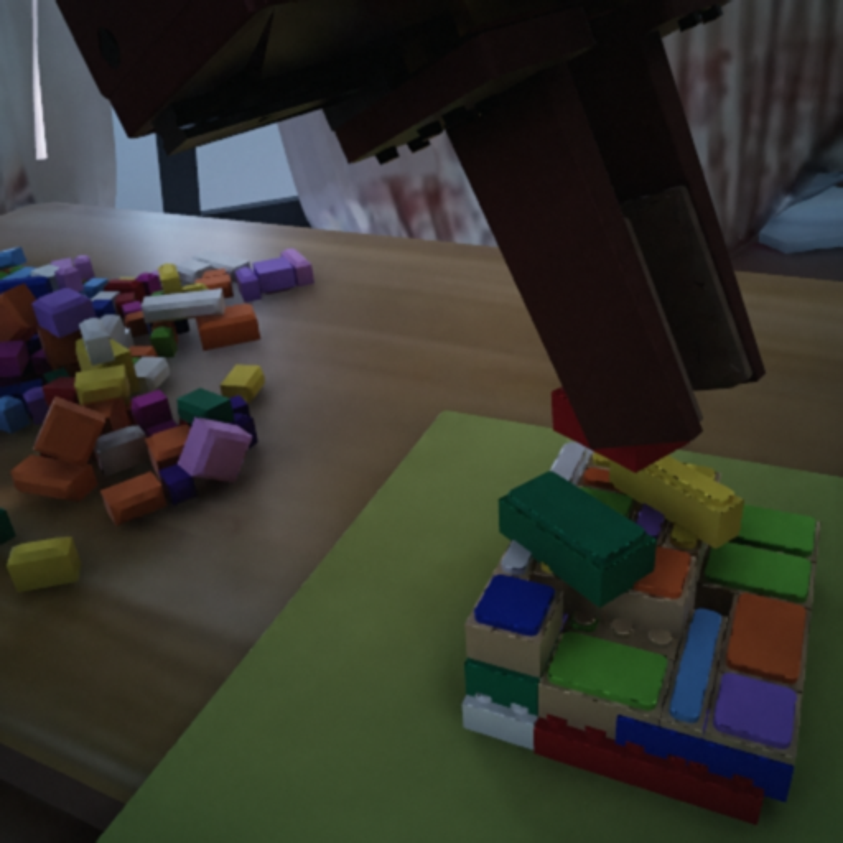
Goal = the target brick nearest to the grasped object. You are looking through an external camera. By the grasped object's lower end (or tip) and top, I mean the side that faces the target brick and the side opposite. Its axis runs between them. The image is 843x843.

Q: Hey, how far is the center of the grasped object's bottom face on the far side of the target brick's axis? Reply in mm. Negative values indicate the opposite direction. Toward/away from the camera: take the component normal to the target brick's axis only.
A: 8.7
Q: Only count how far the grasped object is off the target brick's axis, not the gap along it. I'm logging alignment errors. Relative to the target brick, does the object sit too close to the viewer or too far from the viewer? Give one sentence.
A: It sits too far from the viewer.
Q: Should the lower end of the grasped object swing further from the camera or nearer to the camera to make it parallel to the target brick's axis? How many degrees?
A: Further, 1°
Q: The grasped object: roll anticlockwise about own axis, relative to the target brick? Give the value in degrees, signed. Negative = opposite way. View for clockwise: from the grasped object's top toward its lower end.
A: 0
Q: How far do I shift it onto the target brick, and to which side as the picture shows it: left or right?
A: 8.7 mm to the left
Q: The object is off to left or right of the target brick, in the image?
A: Right
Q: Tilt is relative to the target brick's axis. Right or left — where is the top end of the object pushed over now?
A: It is pushed over to the left.
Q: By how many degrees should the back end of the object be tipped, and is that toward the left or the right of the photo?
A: 3°, toward the right.
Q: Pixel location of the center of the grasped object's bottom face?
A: (619, 436)
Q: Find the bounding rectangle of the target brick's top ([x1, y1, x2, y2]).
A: [504, 468, 650, 560]
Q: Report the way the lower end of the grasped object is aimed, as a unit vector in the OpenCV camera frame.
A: [0.12, 0.86, 0.49]
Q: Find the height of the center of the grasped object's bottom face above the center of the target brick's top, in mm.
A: 13.7 mm
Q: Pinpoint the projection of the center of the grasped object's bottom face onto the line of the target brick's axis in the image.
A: (575, 457)
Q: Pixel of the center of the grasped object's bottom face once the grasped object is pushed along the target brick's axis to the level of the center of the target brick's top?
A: (616, 489)
